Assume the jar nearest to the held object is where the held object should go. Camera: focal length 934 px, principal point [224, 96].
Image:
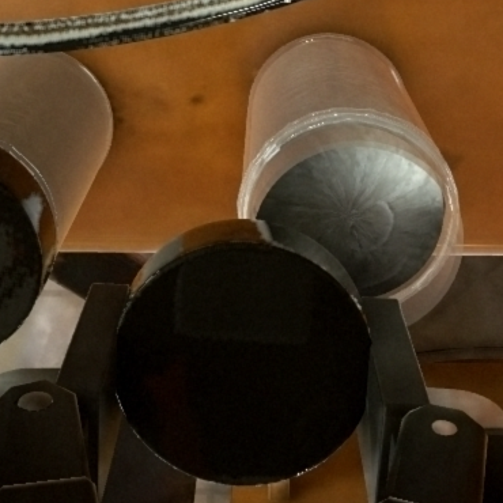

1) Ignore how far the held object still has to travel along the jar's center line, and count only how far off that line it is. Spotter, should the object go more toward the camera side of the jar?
Yes
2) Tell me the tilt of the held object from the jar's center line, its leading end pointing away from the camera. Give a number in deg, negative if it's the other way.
5
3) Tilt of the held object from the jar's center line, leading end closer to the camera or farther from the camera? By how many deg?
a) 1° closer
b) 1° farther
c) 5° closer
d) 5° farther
d
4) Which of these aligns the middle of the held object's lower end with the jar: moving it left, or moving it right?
right
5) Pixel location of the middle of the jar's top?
[354, 243]
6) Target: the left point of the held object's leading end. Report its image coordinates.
[121, 342]
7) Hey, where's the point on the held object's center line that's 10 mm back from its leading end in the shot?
[242, 362]
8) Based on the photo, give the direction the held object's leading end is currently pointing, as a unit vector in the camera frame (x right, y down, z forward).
[0.04, -0.19, 0.98]
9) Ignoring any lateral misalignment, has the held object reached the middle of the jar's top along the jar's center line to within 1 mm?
no
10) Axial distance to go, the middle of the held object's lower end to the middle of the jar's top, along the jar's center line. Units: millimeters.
9.8 mm
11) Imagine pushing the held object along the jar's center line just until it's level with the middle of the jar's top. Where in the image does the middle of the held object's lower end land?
[244, 309]
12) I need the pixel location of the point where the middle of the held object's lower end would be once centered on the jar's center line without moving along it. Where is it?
[359, 267]
